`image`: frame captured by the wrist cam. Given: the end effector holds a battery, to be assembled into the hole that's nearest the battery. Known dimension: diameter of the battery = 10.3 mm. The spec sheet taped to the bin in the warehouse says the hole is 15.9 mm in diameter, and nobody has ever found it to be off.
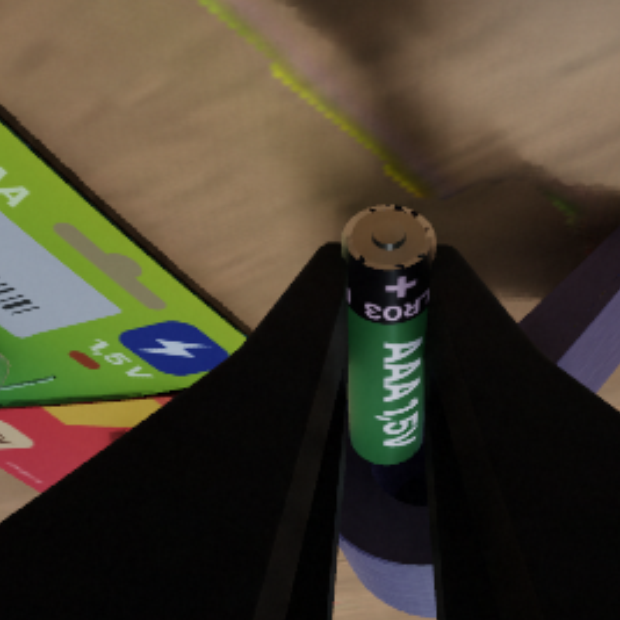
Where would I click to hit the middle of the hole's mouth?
[425, 454]
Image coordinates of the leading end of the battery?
[386, 435]
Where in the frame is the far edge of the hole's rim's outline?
[411, 407]
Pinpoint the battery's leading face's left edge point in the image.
[350, 441]
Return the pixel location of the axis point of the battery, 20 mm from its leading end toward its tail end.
[387, 357]
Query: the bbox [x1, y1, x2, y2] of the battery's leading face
[349, 405, 422, 466]
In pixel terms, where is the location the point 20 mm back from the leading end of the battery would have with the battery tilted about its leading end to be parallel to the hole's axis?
[367, 373]
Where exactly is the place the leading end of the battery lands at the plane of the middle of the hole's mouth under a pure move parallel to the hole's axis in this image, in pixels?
[389, 445]
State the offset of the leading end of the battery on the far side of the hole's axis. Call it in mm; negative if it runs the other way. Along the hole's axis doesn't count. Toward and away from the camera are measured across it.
+2.9
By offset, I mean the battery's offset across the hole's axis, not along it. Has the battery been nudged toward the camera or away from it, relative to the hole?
Away from it
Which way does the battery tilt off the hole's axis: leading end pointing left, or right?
left
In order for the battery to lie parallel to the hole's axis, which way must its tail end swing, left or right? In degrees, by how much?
left, 8°
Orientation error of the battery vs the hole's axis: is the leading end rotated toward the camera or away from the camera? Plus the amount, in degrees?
toward, 5°
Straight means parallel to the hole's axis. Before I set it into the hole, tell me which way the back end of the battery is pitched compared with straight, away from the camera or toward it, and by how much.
Away from the camera by 5°
